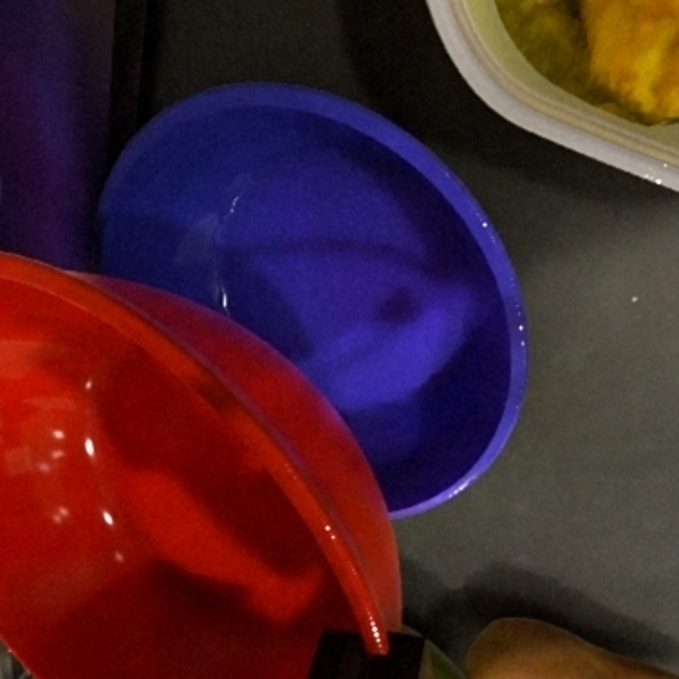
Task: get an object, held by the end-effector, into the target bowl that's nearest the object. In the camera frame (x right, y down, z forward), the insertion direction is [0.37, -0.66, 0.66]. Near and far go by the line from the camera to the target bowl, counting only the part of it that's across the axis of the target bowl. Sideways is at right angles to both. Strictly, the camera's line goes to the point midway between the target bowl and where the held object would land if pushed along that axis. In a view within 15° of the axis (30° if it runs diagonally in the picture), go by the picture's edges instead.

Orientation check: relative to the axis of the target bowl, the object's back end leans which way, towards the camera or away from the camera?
towards
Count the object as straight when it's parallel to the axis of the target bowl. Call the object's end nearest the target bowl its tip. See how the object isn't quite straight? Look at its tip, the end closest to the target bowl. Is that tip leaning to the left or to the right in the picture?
Right
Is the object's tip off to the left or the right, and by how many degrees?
The right, 12°
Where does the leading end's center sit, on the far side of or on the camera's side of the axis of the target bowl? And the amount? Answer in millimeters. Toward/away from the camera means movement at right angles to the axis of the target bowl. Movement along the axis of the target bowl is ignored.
far side, 17.4 mm
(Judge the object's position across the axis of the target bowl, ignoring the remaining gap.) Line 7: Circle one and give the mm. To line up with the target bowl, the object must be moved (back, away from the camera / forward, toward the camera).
Forward, toward the camera, 17.4 mm
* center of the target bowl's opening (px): (287, 362)
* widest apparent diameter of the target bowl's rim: 454 px
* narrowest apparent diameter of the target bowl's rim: 350 px
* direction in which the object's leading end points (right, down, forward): [0.46, -0.45, 0.76]
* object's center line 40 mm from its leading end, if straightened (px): (139, 609)
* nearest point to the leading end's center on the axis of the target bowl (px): (220, 446)
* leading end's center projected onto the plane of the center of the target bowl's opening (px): (283, 408)
